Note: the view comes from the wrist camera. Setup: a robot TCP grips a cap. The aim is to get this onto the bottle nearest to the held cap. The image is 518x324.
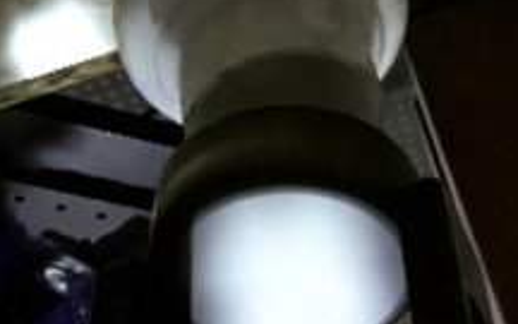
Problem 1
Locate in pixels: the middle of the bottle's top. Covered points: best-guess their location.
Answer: x=286, y=125
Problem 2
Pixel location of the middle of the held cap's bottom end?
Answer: x=289, y=205
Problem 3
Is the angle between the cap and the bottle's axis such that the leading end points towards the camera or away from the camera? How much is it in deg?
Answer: 7° away
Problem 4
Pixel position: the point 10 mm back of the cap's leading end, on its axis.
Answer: x=289, y=254
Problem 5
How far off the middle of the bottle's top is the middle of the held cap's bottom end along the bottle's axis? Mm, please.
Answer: 11.1 mm
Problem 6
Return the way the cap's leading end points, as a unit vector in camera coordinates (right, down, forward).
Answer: [-0.01, -0.60, 0.80]
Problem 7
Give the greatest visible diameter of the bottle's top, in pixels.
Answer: 203
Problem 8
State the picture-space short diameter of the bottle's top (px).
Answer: 141
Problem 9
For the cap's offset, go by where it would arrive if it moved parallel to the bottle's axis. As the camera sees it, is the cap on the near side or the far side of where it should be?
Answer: the far side
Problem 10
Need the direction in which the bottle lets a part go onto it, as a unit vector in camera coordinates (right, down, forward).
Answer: [-0.17, -0.66, 0.73]
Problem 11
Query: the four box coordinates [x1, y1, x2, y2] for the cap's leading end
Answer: [155, 101, 422, 294]
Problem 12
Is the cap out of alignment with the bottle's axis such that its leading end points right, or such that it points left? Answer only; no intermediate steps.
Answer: right
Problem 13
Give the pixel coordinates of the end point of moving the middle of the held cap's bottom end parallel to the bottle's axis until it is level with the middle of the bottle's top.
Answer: x=278, y=152
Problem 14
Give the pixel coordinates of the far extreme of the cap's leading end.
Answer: x=306, y=293
